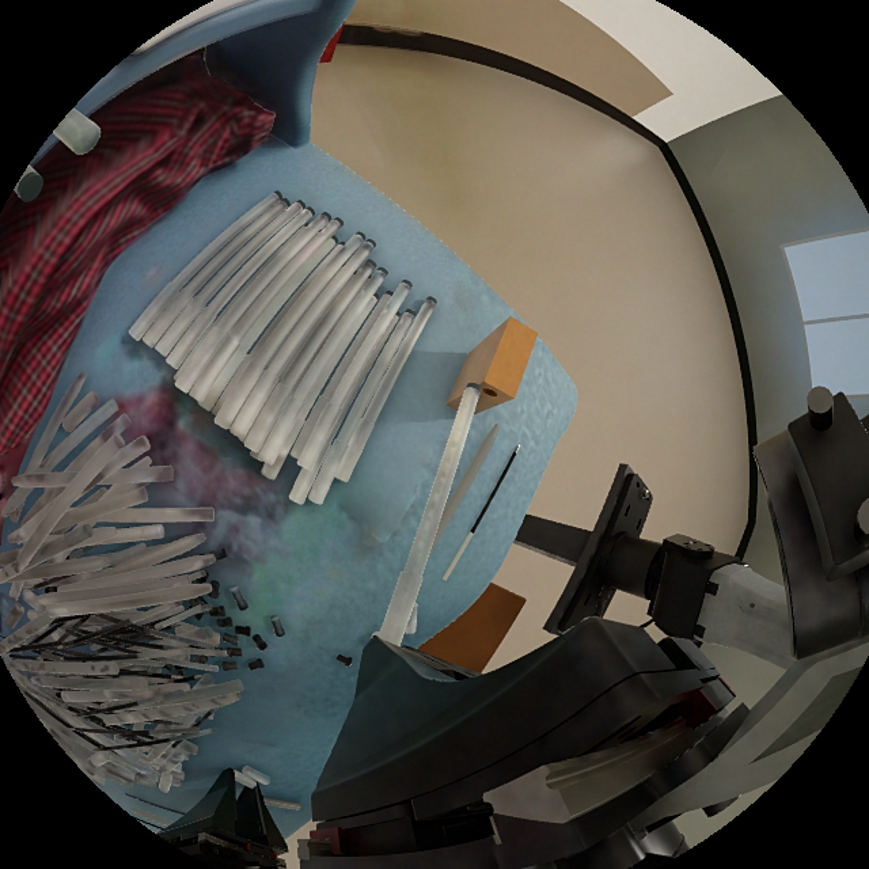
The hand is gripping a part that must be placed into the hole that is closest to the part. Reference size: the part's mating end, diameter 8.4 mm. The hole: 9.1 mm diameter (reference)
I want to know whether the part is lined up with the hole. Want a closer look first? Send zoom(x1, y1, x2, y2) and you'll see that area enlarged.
zoom(410, 340, 550, 480)
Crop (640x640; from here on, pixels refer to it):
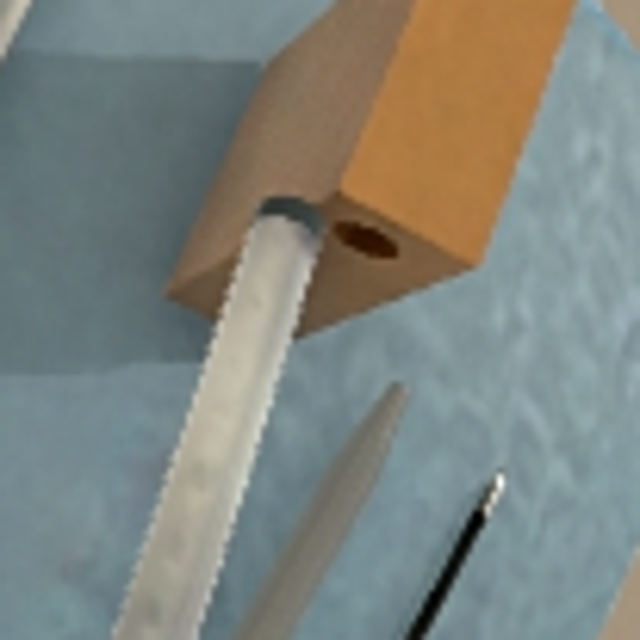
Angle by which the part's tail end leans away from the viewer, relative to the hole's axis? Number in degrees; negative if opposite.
-13
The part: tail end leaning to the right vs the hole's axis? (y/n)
yes
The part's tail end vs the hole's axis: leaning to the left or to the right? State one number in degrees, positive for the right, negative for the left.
5
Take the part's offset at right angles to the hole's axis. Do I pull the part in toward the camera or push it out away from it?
Push it out away from the camera, 6 mm.
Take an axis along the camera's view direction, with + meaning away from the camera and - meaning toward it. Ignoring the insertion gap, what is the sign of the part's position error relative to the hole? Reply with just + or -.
-
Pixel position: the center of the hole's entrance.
(365, 240)
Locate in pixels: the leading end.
(292, 212)
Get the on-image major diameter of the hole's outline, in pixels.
73 px
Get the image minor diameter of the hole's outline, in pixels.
27 px
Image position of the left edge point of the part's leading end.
(258, 201)
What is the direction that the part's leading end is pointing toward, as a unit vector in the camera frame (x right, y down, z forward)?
[0.30, -0.85, 0.42]
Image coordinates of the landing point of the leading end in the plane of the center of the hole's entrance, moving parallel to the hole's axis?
(300, 193)
